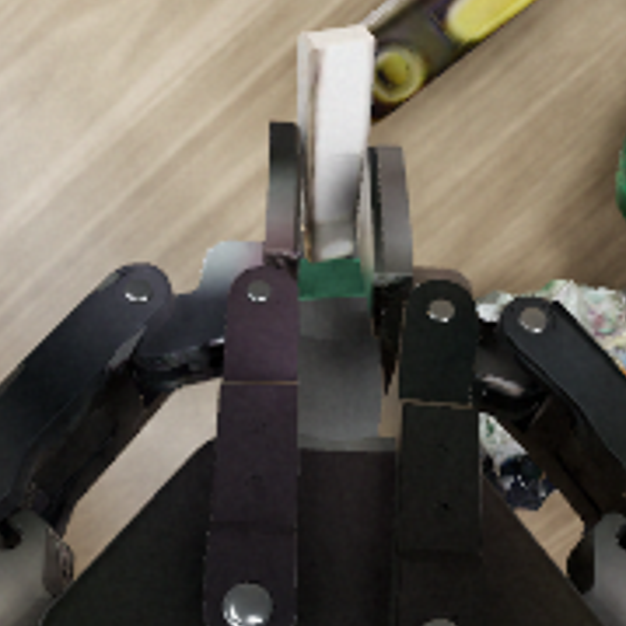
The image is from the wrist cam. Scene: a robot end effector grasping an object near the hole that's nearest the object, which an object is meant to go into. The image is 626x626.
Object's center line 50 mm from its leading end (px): (336, 71)
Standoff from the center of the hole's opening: 8.0 mm
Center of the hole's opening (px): (334, 278)
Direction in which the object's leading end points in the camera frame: [-0.01, 0.78, 0.63]
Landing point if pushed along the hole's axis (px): (328, 277)
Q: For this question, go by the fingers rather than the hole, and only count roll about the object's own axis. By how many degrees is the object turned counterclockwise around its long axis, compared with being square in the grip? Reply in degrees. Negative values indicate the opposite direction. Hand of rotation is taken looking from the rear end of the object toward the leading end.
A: 20.7
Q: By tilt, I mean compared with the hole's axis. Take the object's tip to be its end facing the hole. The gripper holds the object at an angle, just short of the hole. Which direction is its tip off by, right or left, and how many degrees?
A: Left, 2.2 degrees
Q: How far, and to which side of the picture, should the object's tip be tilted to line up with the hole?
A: 2.2° to the right
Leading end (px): (328, 253)
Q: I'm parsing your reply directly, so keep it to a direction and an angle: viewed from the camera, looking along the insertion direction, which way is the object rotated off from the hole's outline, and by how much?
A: counterclockwise 18.1°
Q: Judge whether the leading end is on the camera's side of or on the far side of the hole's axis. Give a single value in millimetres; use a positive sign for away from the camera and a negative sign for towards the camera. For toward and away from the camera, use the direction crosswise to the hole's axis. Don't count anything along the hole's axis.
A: 0.1
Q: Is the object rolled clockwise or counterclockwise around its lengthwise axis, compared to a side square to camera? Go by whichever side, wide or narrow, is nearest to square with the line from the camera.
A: Counterclockwise
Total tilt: 2.4 deg
